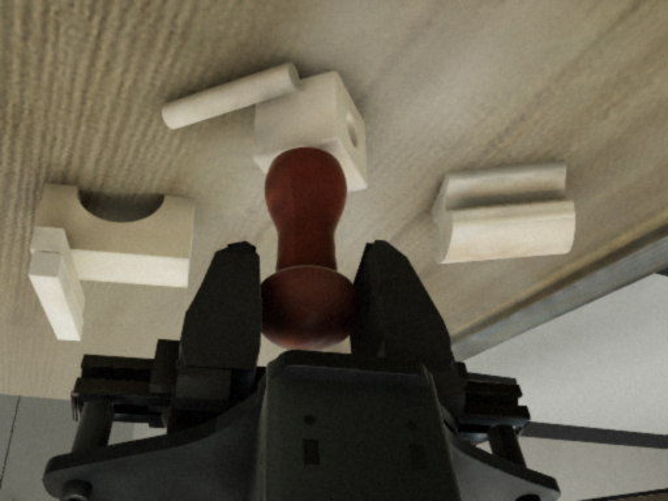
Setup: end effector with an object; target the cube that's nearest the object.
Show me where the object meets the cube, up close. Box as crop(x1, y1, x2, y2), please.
crop(140, 10, 520, 390)
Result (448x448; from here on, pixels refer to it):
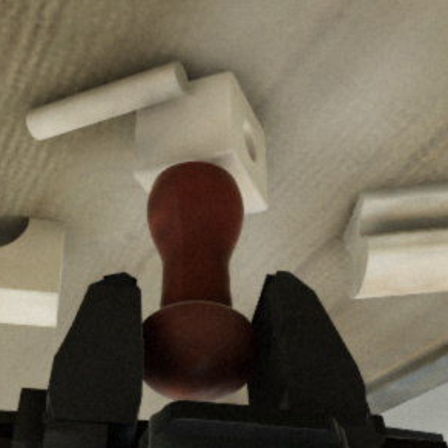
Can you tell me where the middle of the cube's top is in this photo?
(203, 195)
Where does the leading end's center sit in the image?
(195, 190)
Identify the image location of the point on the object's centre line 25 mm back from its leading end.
(195, 269)
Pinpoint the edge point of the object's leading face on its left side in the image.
(150, 190)
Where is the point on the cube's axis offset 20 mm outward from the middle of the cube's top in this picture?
(203, 258)
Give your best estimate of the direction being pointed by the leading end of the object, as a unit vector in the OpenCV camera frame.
[-0.03, -0.82, 0.58]
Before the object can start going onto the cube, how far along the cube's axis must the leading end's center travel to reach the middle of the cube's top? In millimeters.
6.6 mm
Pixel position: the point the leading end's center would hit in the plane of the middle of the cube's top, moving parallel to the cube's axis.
(195, 169)
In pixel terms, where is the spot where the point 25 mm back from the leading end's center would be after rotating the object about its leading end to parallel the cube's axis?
(194, 276)
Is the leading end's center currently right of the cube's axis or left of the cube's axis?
Left
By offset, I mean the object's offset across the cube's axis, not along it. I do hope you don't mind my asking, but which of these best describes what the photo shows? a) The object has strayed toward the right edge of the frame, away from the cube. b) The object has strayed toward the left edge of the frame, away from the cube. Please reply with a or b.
b
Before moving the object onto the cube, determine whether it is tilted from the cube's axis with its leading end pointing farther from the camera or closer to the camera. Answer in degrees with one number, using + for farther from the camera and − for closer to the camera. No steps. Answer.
8.0
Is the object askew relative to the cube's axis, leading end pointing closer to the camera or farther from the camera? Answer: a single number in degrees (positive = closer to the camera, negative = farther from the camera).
-8.0
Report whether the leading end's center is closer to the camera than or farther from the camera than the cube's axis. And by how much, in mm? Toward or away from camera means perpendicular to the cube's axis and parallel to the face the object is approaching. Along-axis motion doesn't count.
11.9 mm closer
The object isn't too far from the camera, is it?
No, it isn't.
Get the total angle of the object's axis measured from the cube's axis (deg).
8.1
